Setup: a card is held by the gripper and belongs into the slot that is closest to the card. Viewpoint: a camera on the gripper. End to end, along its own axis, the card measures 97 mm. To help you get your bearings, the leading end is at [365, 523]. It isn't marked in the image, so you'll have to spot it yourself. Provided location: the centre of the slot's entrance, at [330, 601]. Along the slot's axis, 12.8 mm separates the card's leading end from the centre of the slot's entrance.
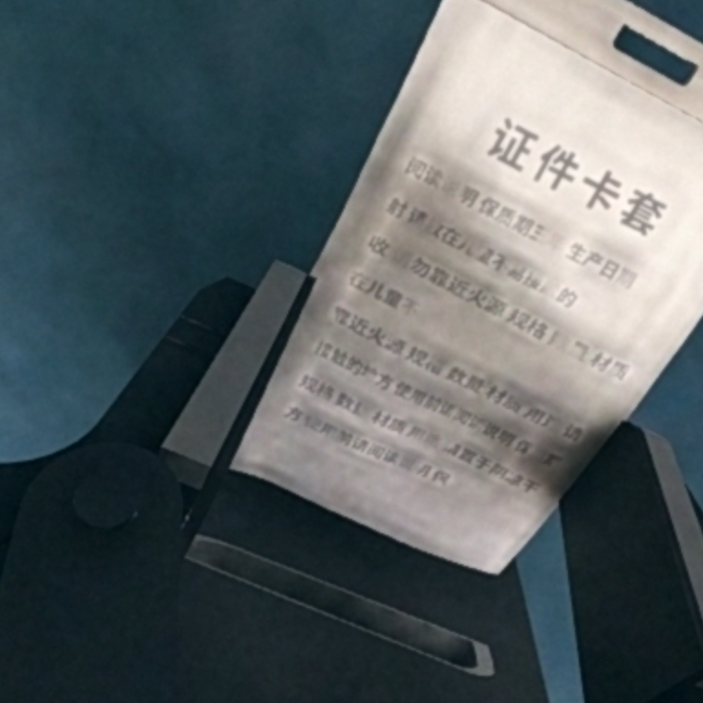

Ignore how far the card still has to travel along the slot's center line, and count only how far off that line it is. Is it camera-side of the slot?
No.
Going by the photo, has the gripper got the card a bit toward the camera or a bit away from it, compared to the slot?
A bit away from the camera, 5.9 mm.
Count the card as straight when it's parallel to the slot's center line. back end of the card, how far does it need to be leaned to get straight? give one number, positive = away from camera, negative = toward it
+4.7°
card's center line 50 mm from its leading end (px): [497, 305]
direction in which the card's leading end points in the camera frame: [-0.44, 0.84, 0.31]
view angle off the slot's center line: 45.3 deg
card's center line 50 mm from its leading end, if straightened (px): [497, 296]
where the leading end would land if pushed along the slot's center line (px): [335, 573]
